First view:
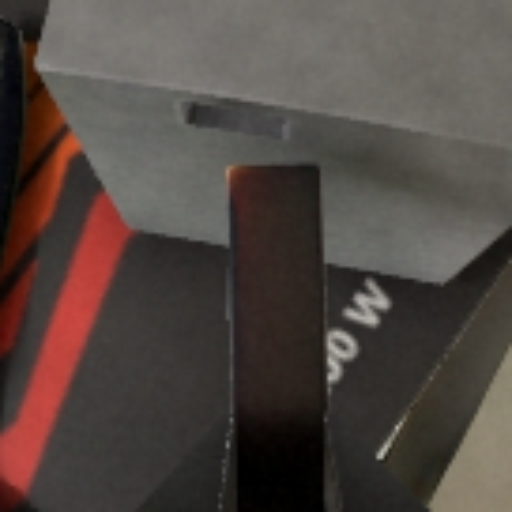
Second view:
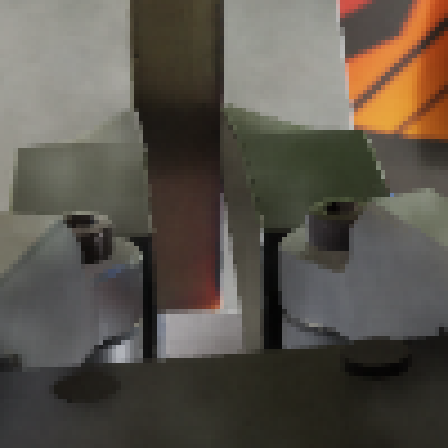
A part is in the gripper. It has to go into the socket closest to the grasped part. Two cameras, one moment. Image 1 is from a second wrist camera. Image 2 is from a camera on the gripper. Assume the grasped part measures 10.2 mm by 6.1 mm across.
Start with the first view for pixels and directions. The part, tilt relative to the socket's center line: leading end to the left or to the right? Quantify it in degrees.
11.3 degrees left

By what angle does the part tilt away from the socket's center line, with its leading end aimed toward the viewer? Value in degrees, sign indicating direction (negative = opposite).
-0.4

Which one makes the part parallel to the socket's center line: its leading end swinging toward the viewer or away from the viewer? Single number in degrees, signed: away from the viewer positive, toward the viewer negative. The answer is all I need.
-0.4

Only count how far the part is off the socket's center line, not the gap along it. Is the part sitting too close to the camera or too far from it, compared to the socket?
Too far
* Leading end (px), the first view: (273, 169)
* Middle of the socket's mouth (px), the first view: (236, 121)
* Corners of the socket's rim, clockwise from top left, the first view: (180, 100), (292, 119), (289, 141), (185, 124)
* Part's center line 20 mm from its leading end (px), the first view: (278, 351)
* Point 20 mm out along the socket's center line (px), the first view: (202, 301)
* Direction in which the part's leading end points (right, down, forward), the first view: [-0.01, -0.99, 0.13]
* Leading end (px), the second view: (179, 295)
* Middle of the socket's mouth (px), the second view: (212, 336)
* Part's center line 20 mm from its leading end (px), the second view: (178, 187)
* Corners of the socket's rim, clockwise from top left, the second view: (164, 307), (258, 315), (261, 365), (166, 357)
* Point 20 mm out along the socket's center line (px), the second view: (247, 233)
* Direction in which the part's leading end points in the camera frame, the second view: [0.05, 0.77, 0.64]
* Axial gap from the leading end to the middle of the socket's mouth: 4 mm
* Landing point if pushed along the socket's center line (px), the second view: (174, 314)
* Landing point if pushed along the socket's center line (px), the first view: (279, 137)
